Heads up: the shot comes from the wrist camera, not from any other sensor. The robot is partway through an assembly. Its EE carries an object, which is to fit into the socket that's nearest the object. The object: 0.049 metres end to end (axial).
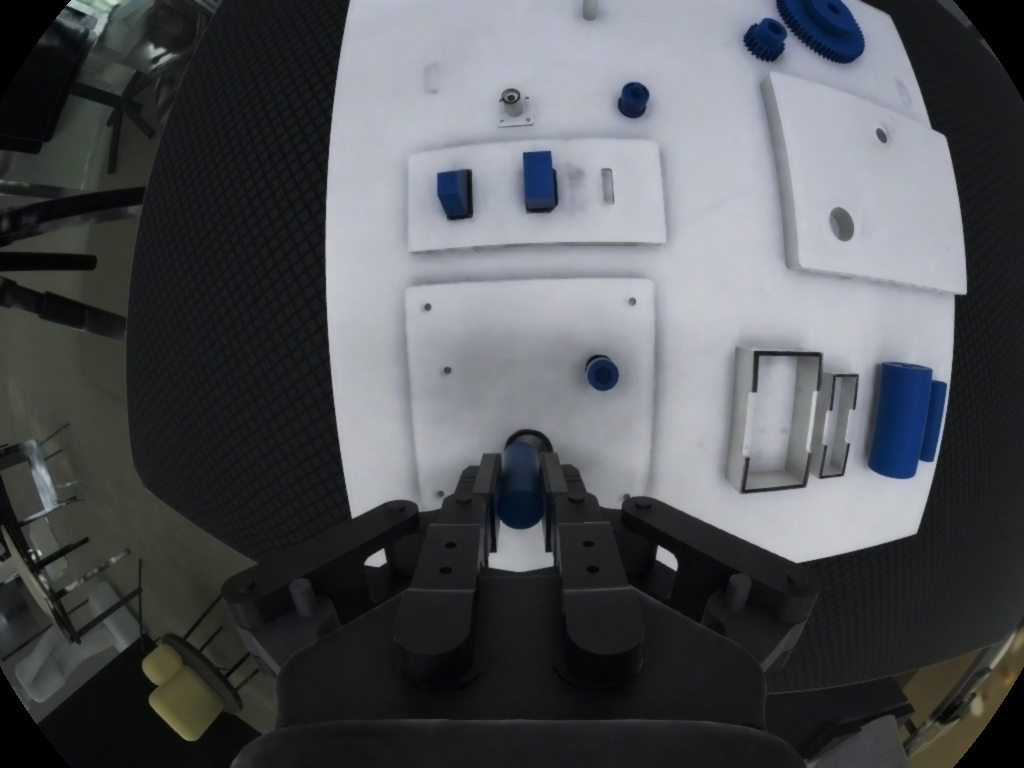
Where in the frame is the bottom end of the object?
[520, 457]

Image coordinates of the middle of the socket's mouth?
[528, 452]

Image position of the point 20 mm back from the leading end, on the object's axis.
[520, 475]

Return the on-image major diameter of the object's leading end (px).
35

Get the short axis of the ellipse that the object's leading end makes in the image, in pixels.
32

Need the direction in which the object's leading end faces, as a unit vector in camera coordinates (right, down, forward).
[0.02, -0.19, 0.98]

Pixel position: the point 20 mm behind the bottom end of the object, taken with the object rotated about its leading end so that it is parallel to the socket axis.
[515, 474]

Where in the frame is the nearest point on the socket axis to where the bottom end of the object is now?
[527, 455]

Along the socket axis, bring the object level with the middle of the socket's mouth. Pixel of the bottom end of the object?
[521, 454]

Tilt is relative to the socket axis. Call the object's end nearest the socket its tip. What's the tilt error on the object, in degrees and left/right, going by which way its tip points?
6° left

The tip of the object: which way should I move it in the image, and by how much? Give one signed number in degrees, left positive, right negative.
-6°

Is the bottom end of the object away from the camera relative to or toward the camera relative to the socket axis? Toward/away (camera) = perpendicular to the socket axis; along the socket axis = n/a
Away

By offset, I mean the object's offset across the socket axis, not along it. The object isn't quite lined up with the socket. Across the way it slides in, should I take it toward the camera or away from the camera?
toward
